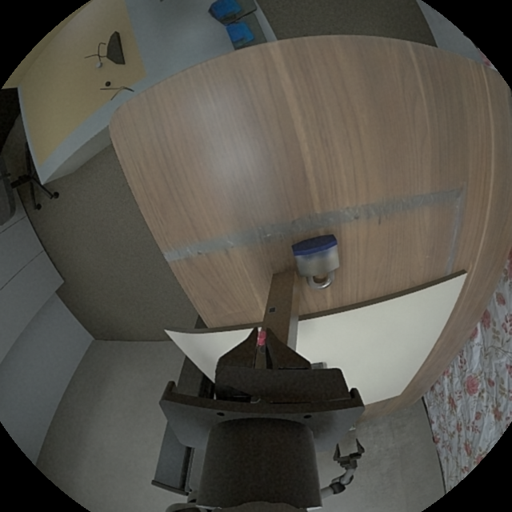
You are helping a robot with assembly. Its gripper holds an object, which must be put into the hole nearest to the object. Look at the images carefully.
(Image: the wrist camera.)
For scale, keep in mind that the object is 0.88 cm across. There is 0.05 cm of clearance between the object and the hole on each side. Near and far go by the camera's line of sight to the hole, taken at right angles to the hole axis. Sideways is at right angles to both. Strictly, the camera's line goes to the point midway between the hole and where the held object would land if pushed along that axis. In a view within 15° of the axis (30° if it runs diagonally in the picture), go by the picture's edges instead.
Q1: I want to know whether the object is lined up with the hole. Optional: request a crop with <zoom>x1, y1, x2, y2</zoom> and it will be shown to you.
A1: <zoom>210, 290, 310, 390</zoom>
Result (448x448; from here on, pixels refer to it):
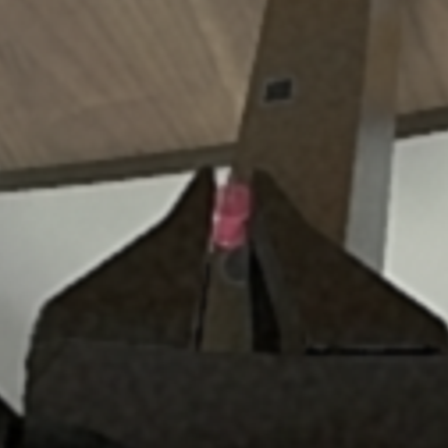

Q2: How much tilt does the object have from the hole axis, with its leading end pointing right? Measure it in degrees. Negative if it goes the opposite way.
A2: -20

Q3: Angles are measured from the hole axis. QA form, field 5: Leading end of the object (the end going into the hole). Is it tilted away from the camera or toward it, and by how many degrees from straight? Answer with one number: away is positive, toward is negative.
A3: 15°
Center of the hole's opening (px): (245, 262)
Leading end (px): (227, 233)
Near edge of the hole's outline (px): (255, 276)
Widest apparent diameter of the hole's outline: 45 px
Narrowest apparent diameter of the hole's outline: 34 px
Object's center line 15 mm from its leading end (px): (232, 194)
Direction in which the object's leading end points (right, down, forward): [-0.04, 0.82, 0.57]
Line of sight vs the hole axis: 38°
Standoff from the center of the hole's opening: 11 mm
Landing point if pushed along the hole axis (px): (246, 261)
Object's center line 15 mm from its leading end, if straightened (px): (201, 193)
